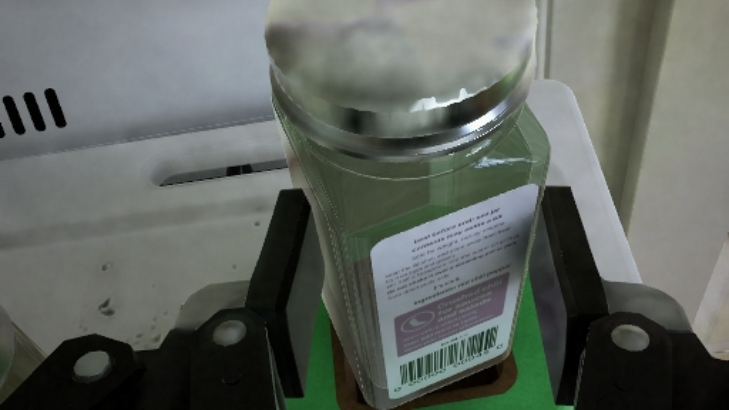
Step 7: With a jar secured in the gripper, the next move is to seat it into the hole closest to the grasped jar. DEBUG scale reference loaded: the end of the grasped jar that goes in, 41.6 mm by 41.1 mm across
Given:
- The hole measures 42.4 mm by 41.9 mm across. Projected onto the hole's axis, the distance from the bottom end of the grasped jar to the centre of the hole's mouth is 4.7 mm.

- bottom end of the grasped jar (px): (413, 322)
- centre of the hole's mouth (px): (415, 325)
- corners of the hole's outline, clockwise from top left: (336, 277), (474, 252), (508, 381), (349, 408)
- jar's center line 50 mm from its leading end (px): (408, 217)
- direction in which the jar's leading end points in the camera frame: [0.08, 0.59, 0.80]
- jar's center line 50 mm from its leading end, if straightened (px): (389, 204)
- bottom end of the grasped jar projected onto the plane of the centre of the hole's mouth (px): (415, 331)
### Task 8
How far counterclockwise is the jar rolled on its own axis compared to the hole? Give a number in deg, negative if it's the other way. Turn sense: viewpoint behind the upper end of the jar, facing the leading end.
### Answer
+15
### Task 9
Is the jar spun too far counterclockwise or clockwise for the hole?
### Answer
Counterclockwise
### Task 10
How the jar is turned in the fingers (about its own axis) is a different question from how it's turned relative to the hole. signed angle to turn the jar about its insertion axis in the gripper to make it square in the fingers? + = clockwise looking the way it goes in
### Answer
+24°
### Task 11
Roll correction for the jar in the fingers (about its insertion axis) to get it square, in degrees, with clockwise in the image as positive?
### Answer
24°
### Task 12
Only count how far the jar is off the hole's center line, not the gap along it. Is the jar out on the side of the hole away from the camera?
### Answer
No
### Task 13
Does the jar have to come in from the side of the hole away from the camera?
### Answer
No
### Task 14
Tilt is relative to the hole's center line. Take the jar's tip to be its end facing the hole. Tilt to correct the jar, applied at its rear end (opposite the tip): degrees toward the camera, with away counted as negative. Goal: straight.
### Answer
-5°
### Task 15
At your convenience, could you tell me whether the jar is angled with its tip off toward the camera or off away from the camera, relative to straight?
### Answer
Away
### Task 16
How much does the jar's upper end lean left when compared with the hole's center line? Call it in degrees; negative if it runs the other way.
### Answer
-4
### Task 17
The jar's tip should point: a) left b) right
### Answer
b
